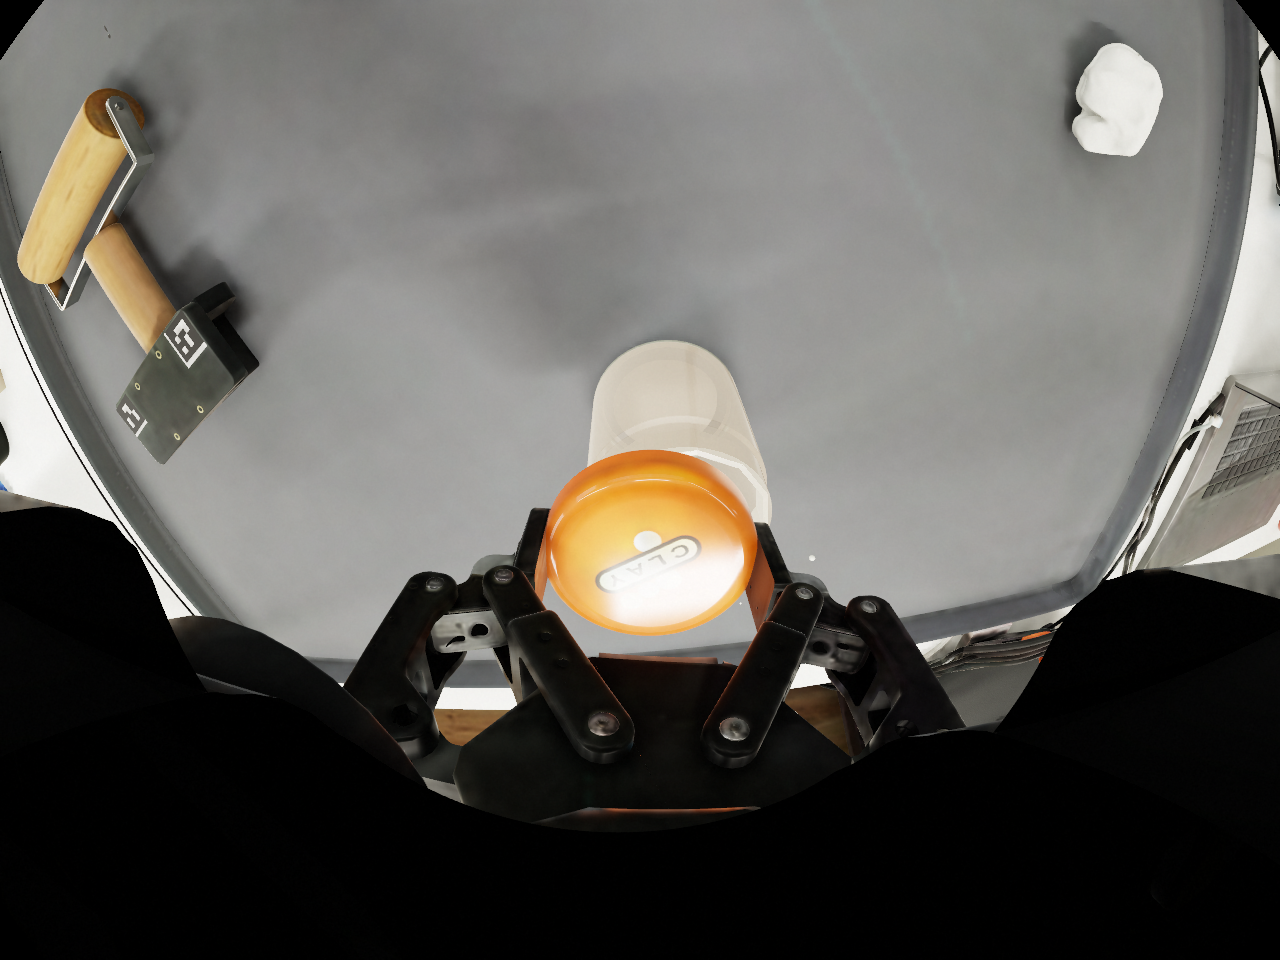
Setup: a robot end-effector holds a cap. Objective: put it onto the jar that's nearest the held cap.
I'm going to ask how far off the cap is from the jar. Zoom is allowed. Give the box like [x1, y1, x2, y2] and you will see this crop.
[440, 370, 810, 740]
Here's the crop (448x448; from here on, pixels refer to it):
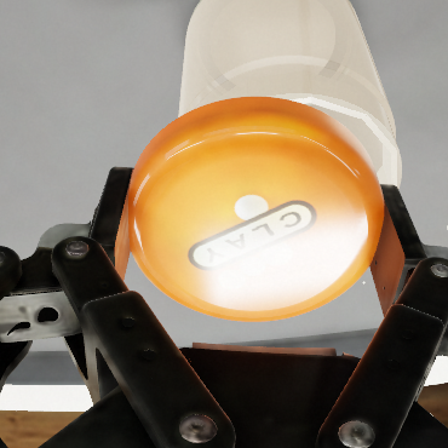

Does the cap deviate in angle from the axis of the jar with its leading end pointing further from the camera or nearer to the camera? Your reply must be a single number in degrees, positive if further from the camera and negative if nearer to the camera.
8

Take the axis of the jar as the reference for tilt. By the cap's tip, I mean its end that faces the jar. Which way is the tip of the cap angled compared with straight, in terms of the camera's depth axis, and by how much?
Away from the camera, 8°

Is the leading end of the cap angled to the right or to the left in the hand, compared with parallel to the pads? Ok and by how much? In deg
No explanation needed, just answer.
0 degrees

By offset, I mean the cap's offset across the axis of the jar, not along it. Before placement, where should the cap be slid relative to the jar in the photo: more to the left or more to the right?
It should be slid more to the right.

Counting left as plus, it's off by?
12 mm

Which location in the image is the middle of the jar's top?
[292, 186]

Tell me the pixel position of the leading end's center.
[254, 206]

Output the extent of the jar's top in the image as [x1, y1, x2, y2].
[183, 98, 398, 257]

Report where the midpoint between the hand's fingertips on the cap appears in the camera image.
[254, 188]

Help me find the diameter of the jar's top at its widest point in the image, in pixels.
217 px

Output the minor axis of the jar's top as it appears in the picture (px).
157 px

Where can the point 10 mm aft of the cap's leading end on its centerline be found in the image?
[255, 228]

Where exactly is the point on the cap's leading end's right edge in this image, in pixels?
[378, 194]

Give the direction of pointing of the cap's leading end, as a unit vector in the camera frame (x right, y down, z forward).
[-0.01, -0.51, 0.86]

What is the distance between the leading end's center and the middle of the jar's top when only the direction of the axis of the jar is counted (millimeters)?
7 mm

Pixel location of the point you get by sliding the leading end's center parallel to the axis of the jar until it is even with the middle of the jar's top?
[253, 188]
